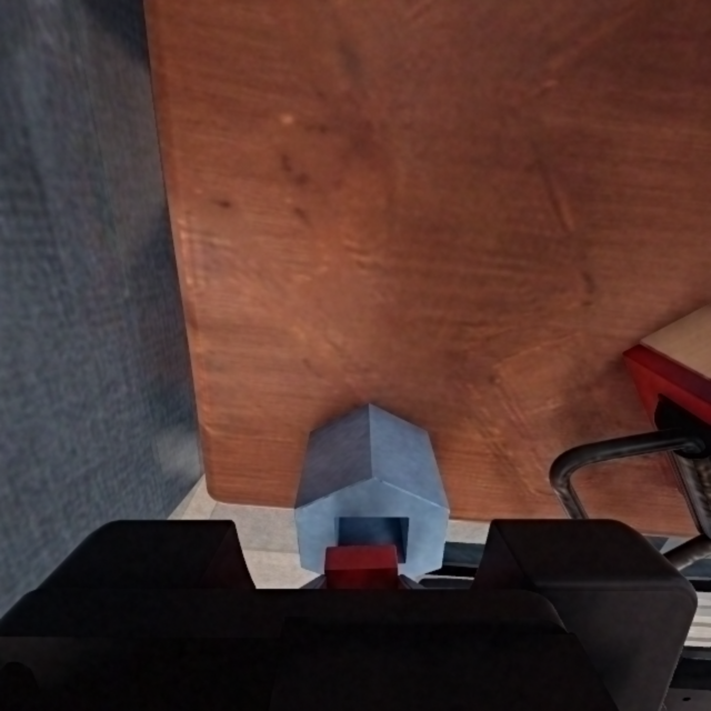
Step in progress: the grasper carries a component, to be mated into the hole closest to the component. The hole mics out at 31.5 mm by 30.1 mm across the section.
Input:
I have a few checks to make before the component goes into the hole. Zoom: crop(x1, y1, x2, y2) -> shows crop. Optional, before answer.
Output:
crop(260, 460, 440, 640)
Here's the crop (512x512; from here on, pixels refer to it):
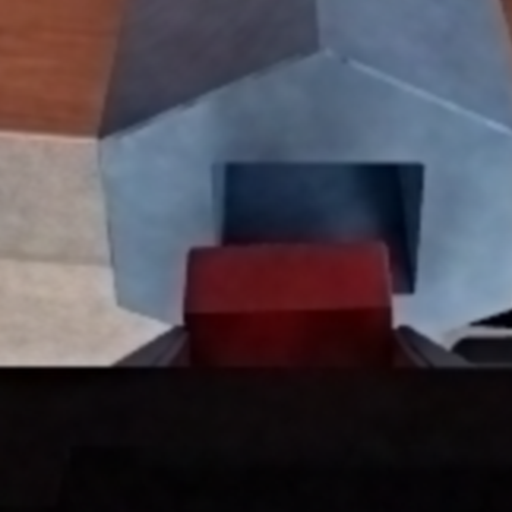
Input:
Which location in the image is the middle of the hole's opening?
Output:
[316, 231]
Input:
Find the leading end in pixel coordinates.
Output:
[291, 302]
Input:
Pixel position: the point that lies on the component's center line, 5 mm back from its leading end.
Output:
[291, 335]
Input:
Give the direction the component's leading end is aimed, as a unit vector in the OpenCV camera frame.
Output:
[0.01, -0.42, 0.91]
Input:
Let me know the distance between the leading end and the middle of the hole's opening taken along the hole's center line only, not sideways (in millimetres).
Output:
5.8 mm
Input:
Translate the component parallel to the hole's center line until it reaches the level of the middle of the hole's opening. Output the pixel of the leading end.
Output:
[291, 265]
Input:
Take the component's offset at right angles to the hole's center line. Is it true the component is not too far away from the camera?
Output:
No
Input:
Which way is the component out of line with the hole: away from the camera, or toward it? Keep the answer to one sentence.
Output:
It is out of line away from the camera.
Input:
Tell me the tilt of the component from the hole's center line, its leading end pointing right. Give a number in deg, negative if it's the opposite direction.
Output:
-0.1
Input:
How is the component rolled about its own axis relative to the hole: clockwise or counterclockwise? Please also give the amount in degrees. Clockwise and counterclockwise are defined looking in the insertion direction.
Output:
Counterclockwise, 2.9 deg
